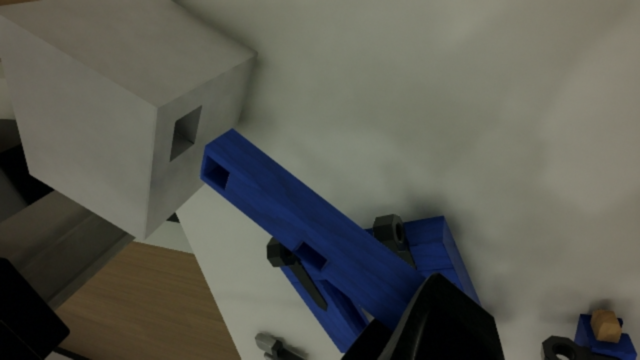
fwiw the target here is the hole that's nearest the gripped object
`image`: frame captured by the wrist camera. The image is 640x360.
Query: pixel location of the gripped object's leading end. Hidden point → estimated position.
(215, 152)
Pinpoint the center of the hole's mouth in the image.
(185, 133)
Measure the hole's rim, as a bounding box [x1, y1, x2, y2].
[169, 104, 202, 162]
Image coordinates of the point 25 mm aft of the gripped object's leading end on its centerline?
(276, 201)
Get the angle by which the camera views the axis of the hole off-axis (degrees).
67
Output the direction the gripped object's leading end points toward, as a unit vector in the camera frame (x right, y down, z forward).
[-0.79, -0.61, 0.08]
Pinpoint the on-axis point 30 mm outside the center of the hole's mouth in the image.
(267, 181)
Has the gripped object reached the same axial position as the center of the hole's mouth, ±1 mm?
no
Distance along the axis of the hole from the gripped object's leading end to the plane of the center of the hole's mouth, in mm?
11.2 mm
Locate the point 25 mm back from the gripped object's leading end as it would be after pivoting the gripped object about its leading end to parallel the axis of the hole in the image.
(282, 193)
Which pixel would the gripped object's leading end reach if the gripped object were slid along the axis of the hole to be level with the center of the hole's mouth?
(184, 135)
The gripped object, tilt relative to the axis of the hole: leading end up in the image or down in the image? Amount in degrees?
7 deg up
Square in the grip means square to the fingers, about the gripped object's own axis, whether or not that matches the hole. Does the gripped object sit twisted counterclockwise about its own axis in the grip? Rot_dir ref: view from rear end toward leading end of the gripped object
yes
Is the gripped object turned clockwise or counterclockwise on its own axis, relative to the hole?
counterclockwise
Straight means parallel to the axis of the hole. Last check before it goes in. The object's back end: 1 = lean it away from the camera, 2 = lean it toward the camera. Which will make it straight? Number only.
1
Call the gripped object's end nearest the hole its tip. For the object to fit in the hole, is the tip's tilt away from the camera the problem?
Yes
